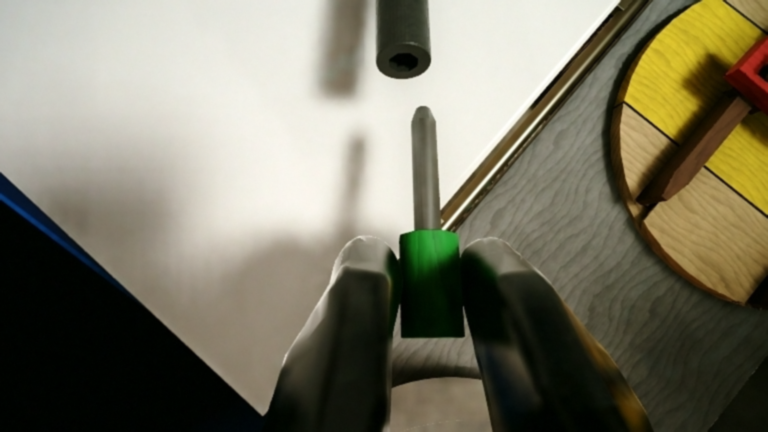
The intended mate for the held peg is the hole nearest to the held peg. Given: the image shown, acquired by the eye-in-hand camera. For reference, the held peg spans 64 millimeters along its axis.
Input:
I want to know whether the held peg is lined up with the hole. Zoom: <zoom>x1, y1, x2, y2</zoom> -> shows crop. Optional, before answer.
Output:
<zoom>280, 0, 510, 230</zoom>
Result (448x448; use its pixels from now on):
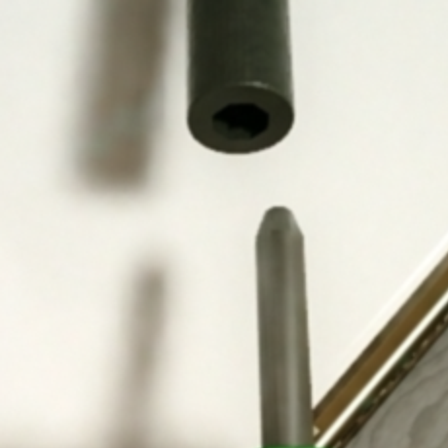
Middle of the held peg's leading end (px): [277, 212]
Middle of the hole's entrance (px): [240, 122]
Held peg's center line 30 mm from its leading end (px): [285, 401]
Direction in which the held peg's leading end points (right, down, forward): [-0.01, -0.95, 0.30]
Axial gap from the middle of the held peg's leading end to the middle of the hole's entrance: 10.4 mm
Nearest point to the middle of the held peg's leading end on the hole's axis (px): [242, 185]
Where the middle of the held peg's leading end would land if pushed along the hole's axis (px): [275, 152]
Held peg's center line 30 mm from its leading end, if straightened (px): [285, 403]

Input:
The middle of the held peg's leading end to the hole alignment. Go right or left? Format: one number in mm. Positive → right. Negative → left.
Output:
-5.0

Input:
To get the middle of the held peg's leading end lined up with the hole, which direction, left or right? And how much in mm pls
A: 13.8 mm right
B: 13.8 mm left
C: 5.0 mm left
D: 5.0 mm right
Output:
C

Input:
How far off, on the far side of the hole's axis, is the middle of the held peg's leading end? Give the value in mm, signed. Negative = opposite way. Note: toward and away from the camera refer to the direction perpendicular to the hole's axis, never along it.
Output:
+7.7

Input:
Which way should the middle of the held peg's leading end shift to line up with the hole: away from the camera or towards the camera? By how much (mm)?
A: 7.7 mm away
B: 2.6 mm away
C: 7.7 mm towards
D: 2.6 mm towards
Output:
C

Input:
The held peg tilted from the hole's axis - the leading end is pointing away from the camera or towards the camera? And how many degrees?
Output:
Away, 1°
